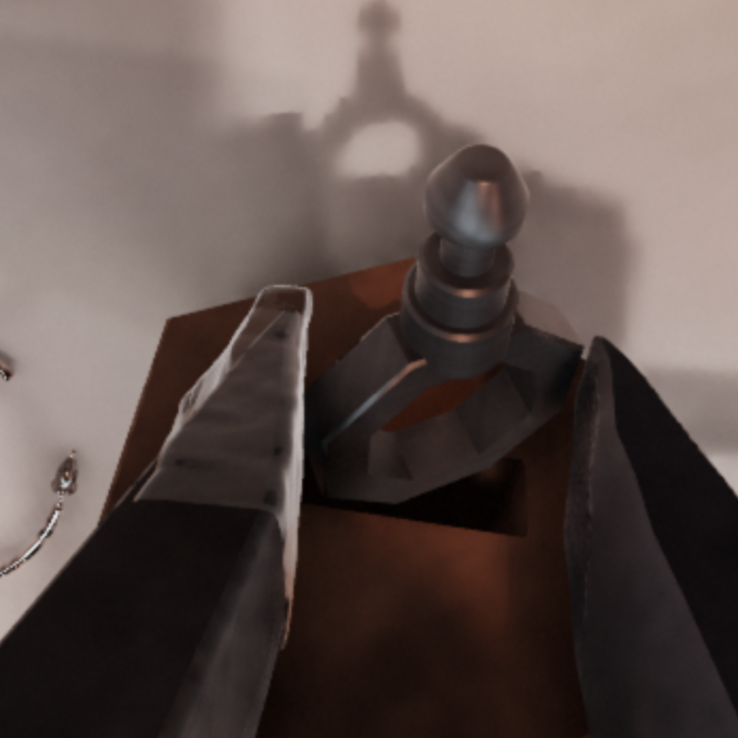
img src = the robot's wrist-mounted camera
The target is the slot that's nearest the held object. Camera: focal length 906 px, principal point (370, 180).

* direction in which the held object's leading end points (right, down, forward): [-0.03, 0.69, 0.72]
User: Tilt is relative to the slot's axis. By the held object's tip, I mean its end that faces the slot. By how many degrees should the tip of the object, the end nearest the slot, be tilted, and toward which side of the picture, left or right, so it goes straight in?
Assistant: 4° to the left
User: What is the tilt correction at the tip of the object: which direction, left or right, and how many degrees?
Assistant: Left, 4°
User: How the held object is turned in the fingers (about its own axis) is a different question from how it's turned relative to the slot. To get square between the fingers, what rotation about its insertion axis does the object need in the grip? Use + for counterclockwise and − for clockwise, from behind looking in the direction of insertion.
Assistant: -26°
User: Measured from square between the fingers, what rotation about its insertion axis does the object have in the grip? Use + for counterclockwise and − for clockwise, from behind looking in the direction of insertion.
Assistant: 26°
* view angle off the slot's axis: 32°
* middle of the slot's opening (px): (396, 477)
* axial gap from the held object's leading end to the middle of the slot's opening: 7.5 mm
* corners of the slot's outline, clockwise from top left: (273, 420), (524, 460), (528, 538), (258, 496)
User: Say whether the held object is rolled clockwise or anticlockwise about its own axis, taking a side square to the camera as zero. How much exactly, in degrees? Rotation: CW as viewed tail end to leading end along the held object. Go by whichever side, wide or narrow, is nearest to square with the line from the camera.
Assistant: anticlockwise, 34°
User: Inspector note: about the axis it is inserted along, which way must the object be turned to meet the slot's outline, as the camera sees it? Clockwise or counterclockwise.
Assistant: clockwise
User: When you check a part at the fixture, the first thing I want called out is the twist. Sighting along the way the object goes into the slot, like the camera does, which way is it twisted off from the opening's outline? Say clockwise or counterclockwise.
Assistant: counterclockwise
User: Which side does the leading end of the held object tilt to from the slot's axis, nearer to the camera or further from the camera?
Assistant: further
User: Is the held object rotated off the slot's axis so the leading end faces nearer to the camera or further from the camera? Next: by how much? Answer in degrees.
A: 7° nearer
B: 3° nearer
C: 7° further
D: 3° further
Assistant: C
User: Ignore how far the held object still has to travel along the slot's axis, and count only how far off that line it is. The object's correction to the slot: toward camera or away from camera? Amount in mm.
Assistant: Away from camera, 2.2 mm.
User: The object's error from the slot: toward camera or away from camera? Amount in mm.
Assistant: Toward camera, 2.2 mm.
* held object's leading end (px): (431, 463)
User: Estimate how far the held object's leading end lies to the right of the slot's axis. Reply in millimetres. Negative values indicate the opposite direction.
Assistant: 2.5
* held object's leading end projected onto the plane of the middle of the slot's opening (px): (416, 508)
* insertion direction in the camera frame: [-0.13, 0.74, 0.66]
